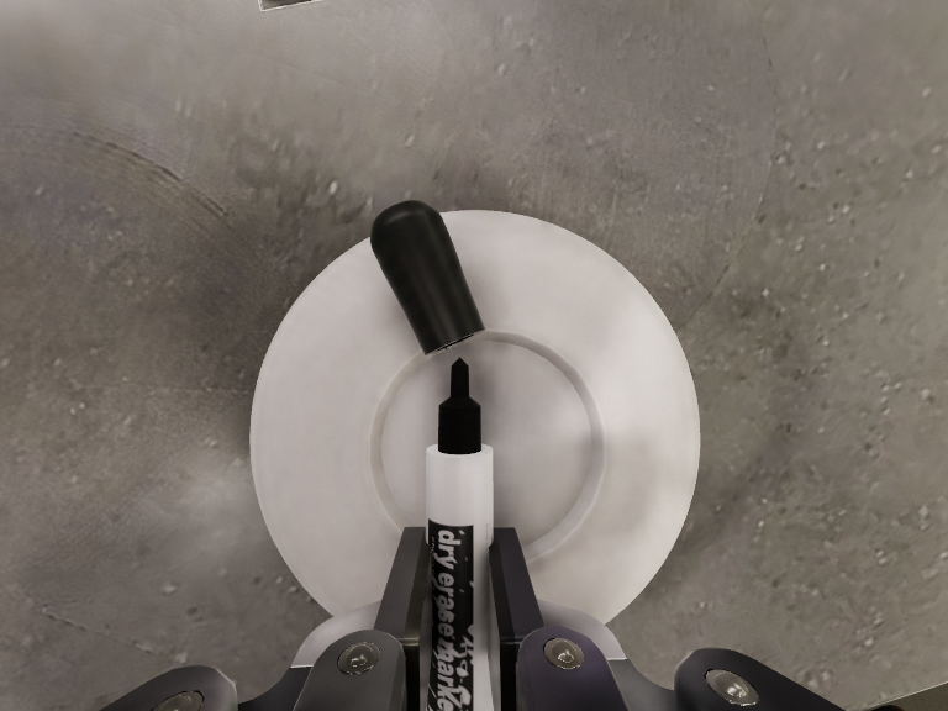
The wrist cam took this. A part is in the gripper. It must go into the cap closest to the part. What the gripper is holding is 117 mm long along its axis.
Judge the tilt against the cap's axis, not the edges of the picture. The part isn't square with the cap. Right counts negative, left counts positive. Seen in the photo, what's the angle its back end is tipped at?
24°
